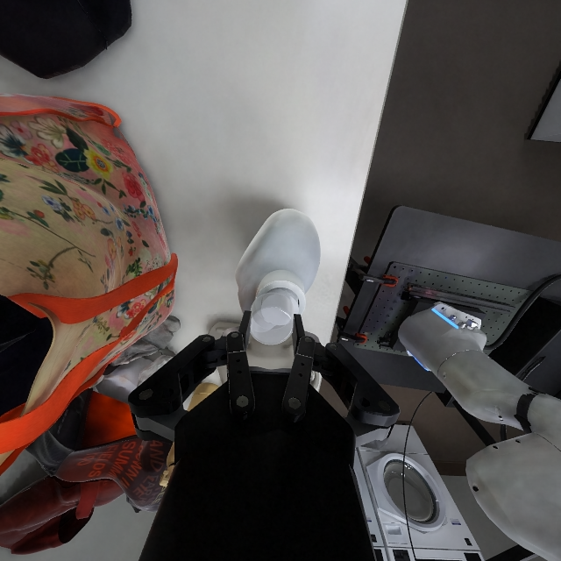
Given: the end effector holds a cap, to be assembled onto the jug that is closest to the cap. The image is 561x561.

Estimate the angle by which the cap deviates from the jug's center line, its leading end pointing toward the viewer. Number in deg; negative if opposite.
-2.5
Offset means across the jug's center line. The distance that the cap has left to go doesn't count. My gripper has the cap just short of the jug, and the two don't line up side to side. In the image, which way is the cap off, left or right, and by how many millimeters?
Left, 7.8 mm
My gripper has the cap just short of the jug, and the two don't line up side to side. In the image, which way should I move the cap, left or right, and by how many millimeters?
Right, 7.8 mm
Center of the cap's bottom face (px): [272, 311]
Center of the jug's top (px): [279, 310]
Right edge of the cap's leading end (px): [294, 312]
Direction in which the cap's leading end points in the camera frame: [-0.01, -0.39, 0.92]
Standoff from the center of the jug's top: 3.3 mm
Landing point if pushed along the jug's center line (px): [272, 310]
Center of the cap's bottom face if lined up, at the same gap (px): [279, 311]
